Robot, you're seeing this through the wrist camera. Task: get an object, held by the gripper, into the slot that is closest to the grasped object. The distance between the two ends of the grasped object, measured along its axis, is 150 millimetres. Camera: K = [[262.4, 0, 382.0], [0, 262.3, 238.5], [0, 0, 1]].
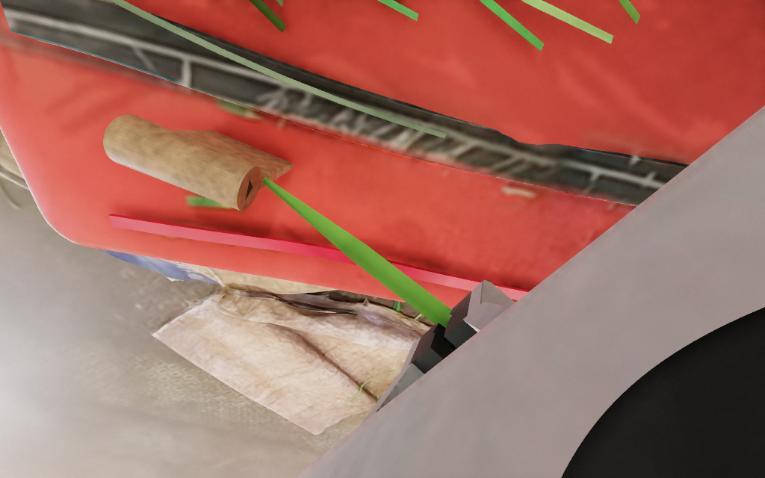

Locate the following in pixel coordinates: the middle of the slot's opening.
[250, 188]
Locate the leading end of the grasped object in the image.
[264, 179]
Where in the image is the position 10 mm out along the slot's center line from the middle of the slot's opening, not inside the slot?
[280, 200]
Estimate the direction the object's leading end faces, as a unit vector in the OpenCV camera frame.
[-0.80, -0.61, -0.01]
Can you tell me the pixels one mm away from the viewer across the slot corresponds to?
1.3
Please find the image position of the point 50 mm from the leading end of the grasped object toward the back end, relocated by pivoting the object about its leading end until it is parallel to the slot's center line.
[408, 238]
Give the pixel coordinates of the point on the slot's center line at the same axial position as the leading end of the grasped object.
[260, 192]
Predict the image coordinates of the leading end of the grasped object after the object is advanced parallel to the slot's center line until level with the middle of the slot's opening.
[253, 175]
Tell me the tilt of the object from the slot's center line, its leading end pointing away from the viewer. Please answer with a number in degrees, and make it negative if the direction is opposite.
7.3
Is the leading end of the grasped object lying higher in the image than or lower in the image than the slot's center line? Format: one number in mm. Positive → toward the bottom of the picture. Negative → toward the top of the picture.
-4
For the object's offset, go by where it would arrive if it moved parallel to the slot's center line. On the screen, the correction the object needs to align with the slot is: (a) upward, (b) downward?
(b) downward
